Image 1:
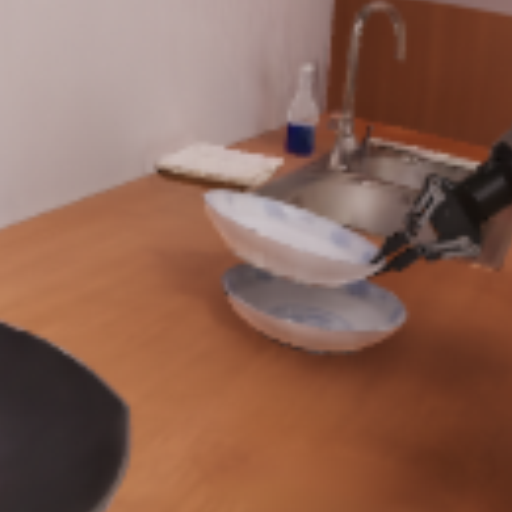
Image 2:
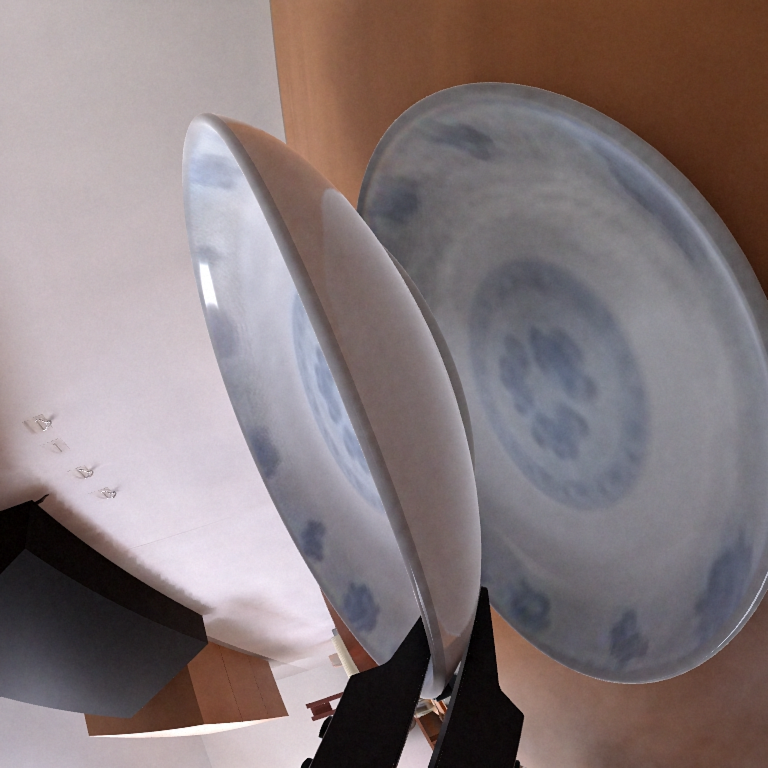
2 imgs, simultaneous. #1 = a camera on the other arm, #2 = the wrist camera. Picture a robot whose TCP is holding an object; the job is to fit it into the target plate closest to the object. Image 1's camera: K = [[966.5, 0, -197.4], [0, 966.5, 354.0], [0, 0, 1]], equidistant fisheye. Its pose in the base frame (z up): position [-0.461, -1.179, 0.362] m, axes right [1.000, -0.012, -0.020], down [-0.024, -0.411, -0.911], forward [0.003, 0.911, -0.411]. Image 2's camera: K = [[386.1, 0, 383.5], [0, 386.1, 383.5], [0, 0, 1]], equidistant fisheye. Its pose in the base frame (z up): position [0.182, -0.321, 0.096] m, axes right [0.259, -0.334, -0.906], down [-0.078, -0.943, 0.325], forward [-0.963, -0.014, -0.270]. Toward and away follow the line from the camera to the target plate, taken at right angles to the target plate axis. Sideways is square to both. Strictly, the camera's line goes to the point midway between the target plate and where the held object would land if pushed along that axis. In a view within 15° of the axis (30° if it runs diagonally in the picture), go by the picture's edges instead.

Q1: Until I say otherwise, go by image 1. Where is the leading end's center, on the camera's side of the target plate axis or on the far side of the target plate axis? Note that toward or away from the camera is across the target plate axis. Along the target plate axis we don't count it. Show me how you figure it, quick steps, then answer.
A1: Image 1: leading end at (284, 262), target plate at (314, 292)
Image 2: leading end at (358, 389), target plate at (466, 426)
Let g be the gap along the axis, d the offset away from image 1's camera, and s the offset to the right in image 1
s ≈ -37.4 mm
In image 1 it looks 24.4 mm out along the axis: 0.95 g + 0.31 d + 0.01 s = 24.4
In image 2 it looks -29.1 mm across the axis (down is positive): -0.73 d + 0.68 s = -29.1
Solving: g = 24.4 mm, d = 5.0 mm
=> far side
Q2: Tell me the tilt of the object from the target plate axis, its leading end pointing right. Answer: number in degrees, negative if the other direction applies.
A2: -9
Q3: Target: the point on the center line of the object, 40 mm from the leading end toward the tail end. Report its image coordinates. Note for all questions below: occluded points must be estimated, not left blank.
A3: (295, 226)
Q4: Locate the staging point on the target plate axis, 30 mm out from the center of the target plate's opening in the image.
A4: (319, 265)
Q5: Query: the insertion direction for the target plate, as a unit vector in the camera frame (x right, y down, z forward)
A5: [0.02, 0.91, 0.41]
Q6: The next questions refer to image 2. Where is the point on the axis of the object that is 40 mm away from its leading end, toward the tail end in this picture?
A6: (261, 428)
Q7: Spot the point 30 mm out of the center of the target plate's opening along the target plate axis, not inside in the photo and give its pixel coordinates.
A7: (385, 460)
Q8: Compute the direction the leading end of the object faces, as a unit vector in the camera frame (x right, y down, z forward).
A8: [0.84, -0.34, 0.43]
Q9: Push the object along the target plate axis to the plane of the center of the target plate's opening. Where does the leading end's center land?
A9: (414, 369)
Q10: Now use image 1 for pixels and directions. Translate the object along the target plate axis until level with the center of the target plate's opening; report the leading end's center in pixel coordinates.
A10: (280, 284)
